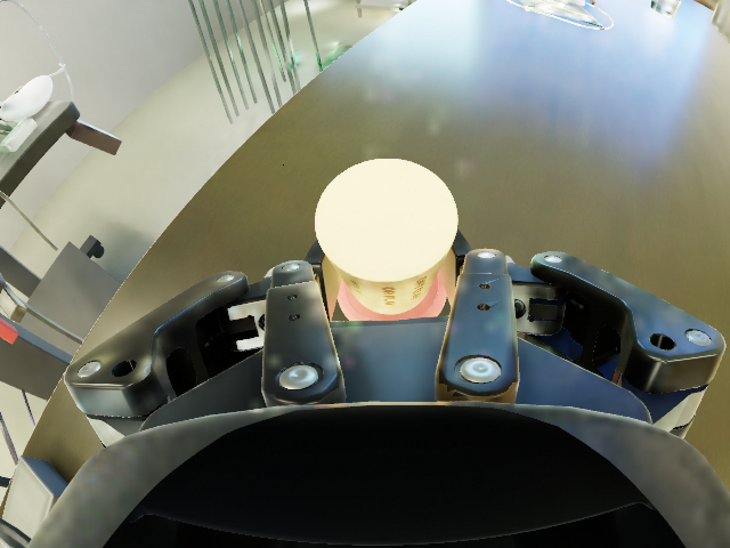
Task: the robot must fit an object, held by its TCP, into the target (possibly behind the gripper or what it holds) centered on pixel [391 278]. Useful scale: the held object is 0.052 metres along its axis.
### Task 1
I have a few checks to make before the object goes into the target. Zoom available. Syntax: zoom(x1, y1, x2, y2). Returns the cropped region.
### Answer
zoom(260, 170, 500, 410)
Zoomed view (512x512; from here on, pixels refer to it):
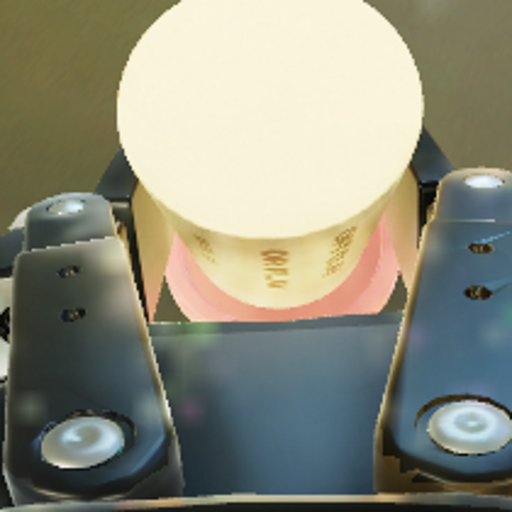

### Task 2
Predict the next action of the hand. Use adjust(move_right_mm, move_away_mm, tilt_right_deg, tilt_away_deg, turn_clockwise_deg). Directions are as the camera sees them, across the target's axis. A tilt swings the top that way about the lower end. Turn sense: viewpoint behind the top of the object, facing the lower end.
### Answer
adjust(0.5, 2.5, 0, 9, 0)
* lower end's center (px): (278, 222)
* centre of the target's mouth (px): (280, 230)
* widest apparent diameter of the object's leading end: 179 px
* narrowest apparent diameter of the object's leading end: 166 px
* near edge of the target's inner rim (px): (285, 327)
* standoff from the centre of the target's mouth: 8.0 mm
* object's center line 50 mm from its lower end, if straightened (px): (268, 61)
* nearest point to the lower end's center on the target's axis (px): (280, 212)
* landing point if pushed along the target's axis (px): (279, 241)
